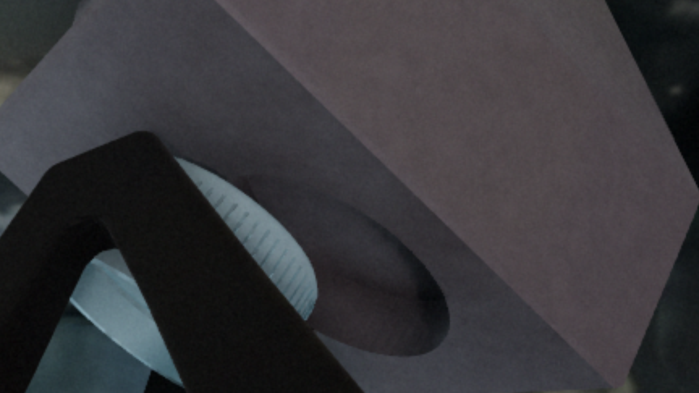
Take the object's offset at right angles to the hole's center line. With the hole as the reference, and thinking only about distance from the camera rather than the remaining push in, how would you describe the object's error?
Closer to the camera than the target

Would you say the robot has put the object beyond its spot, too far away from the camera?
No

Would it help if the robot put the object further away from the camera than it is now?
Yes

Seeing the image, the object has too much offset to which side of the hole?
The left

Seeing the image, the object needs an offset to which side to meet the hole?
The right

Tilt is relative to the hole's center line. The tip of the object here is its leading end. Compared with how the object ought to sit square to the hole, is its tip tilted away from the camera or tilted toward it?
Toward it

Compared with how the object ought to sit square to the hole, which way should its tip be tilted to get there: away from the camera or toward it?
Away from the camera

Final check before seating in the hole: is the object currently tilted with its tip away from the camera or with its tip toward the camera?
It is tilted with its tip 5.4° toward the camera.
